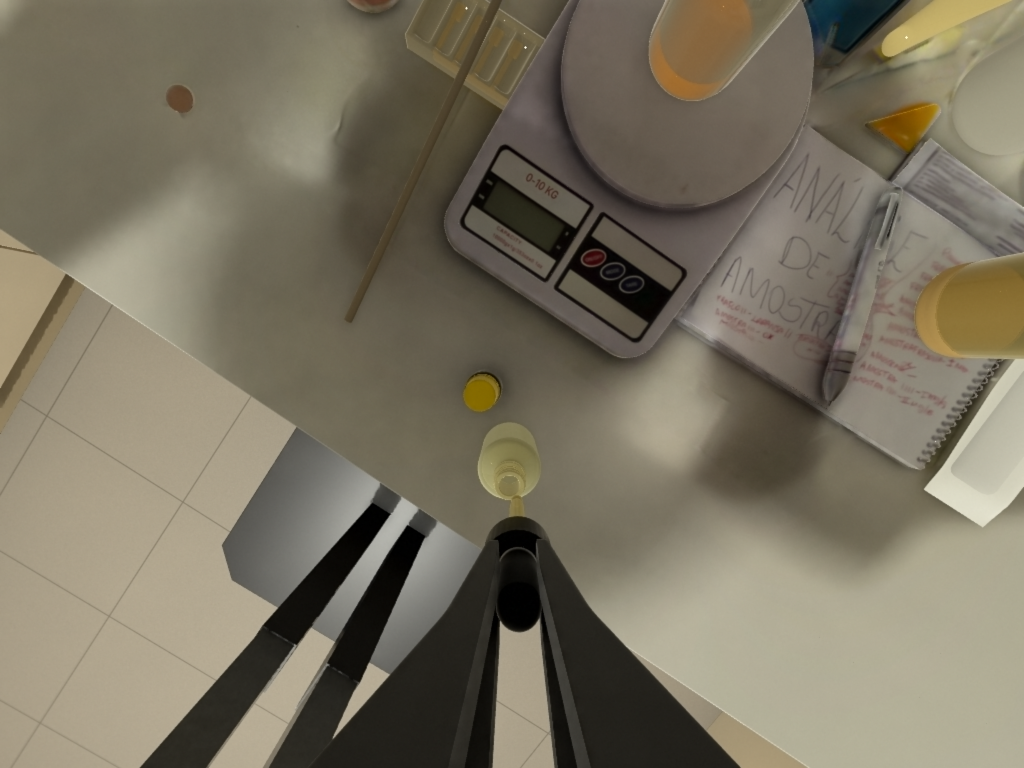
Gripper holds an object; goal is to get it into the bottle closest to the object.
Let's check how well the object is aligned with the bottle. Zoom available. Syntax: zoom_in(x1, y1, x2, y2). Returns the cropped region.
zoom_in(460, 450, 560, 550)
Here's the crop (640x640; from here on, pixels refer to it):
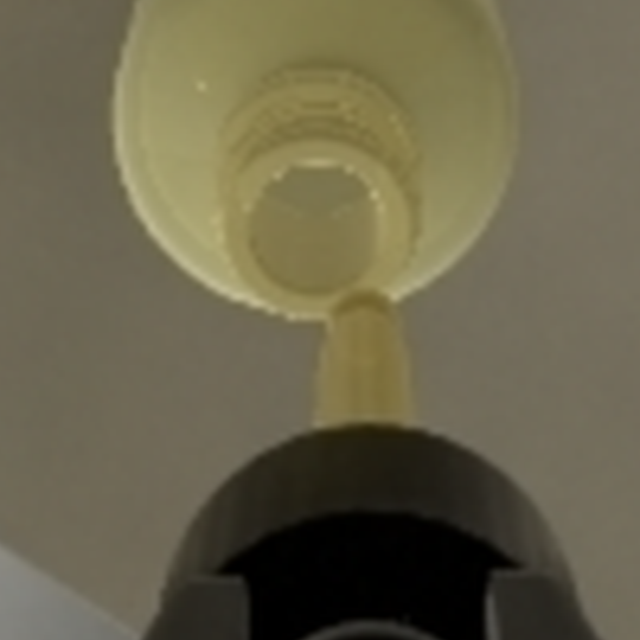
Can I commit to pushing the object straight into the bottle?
No. Tilt the object's back end 9 degrees away from the viewer, pivoting on its leading end. Move the object 0.37 cm to the left and 0.43 cm toward the viewer. Then push it straight in.
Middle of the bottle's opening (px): (317, 229)
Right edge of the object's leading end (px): (397, 314)
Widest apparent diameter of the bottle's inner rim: 131 px
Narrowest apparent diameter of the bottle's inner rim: 125 px
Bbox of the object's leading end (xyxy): [329, 281, 396, 349]
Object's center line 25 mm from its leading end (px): (365, 415)
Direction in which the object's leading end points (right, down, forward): [0.01, 0.05, 1.00]
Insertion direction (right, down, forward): [-0.01, -0.10, 0.99]
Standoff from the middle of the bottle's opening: 0.77 cm
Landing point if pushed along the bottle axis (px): (361, 276)
